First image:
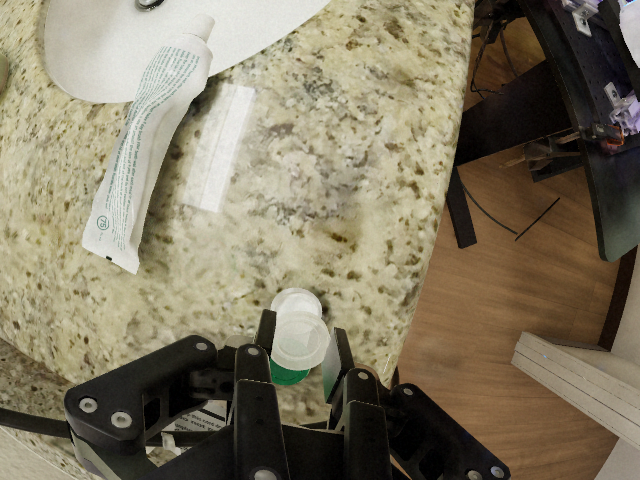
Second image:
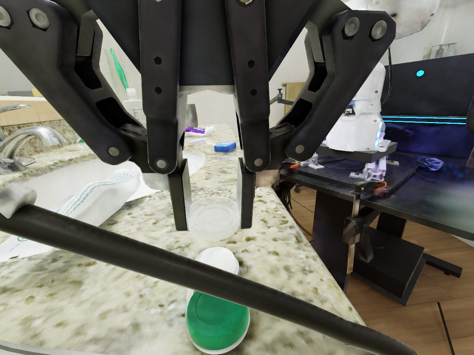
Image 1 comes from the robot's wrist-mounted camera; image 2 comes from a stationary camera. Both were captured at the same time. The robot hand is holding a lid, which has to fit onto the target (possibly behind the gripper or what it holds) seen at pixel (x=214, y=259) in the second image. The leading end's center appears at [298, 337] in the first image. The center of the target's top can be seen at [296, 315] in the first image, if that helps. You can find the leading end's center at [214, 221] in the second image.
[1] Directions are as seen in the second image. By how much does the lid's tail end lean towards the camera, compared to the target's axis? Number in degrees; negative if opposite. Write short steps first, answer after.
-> Leading end at [214, 221]
10 mm back along its center line: [214, 208]
If it were straight, that would be at [212, 206]
The difference has a component of 1.5 px nearer to the camera
At about 0.83 px/mm, that's 1.5 / 0.83 = 1.8 mm
Its tail end leans asin(1.8 / 10) = 10° that way, so its leading end points further from the camera
Answer: 10
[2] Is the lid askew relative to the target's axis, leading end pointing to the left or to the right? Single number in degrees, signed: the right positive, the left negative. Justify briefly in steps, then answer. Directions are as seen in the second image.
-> Leading end at [214, 221]
10 mm back along its center line: [214, 208]
If it were straight, that would be at [212, 206]
The difference has a component of 0.9 px to the right
At about 1.73 px/mm, that's 0.9 / 1.73 = 0.5 mm
Its tail end leans asin(0.5 / 10) = 3° that way, so its leading end points to the left
Answer: -3
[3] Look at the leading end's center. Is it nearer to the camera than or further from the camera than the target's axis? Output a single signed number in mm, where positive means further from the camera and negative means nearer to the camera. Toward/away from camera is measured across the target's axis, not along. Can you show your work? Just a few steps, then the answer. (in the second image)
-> The second image: leading end at [214, 221], target at [214, 259]
The first image: leading end at [298, 337], target at [296, 315]
Let g be the gap along the axis, d the offset away from the second image's camera, and s the offset to the right in the second image
s ≈ 2.2 mm
In the second image it looks 21.4 mm out along the axis: 0.74 g + 0.67 d - 0.01 s = 21.4
In the first image it looks 11.5 mm out along the axis: 0.29 g - 0.95 d + 0.13 s = 11.5
Solving: g = 31.1 mm, d = -2.3 mm
Answer: -2.3
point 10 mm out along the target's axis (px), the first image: [295, 319]
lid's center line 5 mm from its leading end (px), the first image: [298, 342]
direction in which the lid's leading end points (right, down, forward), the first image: [-0.07, -0.23, 0.97]
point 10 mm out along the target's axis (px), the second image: [213, 247]
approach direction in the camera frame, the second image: [0.04, 0.93, 0.35]
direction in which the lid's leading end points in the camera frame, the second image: [-0.04, 0.86, 0.50]
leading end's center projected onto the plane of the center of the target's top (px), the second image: [218, 261]
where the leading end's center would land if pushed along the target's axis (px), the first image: [299, 319]
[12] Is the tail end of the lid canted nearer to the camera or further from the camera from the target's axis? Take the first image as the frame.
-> further
